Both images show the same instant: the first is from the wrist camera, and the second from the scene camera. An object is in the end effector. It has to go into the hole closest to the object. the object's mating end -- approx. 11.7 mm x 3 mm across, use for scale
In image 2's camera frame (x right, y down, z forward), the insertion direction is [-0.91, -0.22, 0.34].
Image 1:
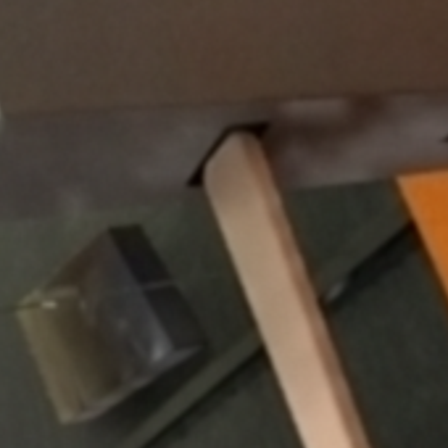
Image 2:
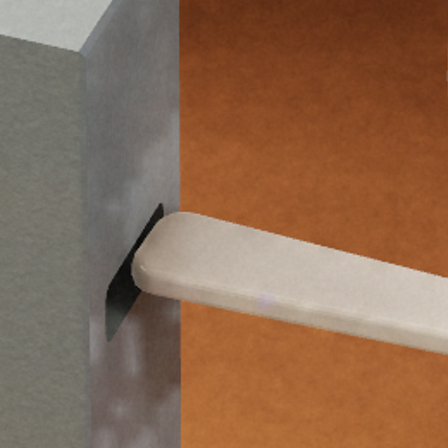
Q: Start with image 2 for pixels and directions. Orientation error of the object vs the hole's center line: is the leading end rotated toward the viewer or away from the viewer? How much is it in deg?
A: Away, 1.4°
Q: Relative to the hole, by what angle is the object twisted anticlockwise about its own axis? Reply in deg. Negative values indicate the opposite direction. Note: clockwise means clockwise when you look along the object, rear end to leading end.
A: -2.8
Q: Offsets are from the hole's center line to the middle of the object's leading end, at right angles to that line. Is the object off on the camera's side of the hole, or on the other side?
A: the other side
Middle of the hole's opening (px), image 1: [226, 155]
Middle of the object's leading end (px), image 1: [225, 147]
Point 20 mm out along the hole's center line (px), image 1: [278, 284]
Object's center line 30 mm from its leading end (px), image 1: [302, 354]
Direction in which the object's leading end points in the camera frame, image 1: [-0.31, -0.80, 0.51]
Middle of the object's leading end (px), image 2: [144, 246]
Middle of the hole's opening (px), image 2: [134, 272]
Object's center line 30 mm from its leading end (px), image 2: [426, 312]
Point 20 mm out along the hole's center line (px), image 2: [322, 316]
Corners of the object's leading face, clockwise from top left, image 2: [164, 206], [164, 230], [124, 288], [124, 263]
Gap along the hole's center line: 0.0 cm
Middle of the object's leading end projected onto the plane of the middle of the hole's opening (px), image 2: [143, 246]
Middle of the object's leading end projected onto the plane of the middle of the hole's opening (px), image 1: [224, 146]
